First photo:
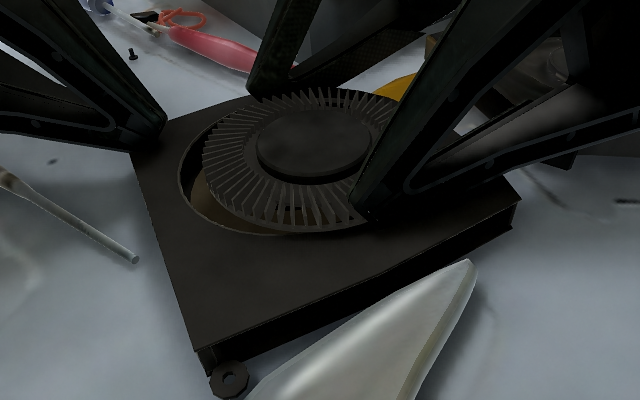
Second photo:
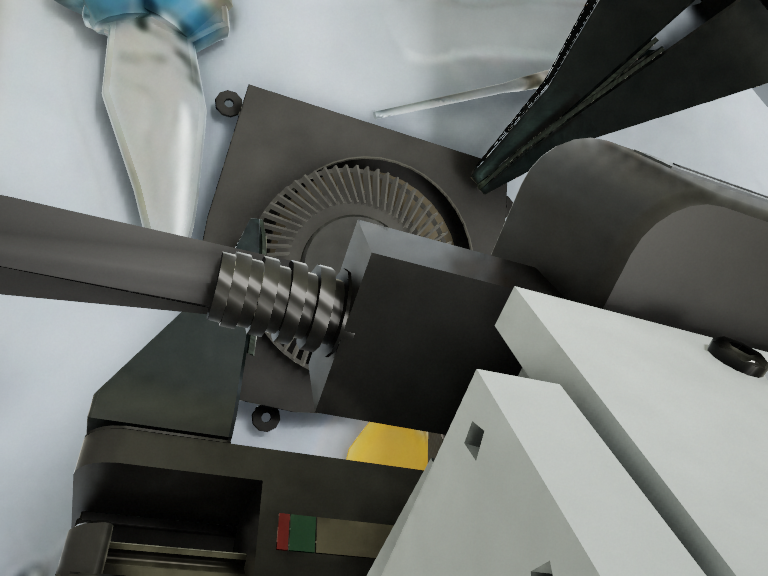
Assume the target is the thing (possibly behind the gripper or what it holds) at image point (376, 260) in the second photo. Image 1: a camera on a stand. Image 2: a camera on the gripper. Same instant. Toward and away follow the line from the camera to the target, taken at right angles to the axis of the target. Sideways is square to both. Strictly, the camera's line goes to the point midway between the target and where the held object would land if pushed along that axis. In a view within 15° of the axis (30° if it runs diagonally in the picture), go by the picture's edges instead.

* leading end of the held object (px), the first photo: [314, 154]
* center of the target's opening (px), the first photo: [288, 155]
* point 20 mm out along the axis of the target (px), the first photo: [279, 91]
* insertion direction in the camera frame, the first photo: [0.06, 0.73, 0.68]
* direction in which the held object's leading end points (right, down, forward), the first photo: [0.05, 0.75, 0.66]
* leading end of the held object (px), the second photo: [353, 272]
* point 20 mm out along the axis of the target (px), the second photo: [398, 248]
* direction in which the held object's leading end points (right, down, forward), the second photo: [-0.31, 0.09, 0.95]
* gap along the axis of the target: 2.2 mm
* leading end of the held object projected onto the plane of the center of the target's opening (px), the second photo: [351, 273]
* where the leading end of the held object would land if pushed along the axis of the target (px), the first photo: [315, 161]
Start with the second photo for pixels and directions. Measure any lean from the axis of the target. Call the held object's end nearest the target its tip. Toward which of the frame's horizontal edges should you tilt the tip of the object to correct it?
Toward the bottom edge
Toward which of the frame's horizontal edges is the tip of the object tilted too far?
Toward the top edge
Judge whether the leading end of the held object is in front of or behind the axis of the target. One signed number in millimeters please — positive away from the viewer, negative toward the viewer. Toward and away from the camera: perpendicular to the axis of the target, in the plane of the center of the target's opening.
-8.3
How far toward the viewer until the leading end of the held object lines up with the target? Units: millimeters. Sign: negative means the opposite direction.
-8.3
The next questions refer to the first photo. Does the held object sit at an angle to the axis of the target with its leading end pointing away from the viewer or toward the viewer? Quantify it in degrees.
1 deg toward
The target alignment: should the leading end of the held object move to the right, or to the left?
left
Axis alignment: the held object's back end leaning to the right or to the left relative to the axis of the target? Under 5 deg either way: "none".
none
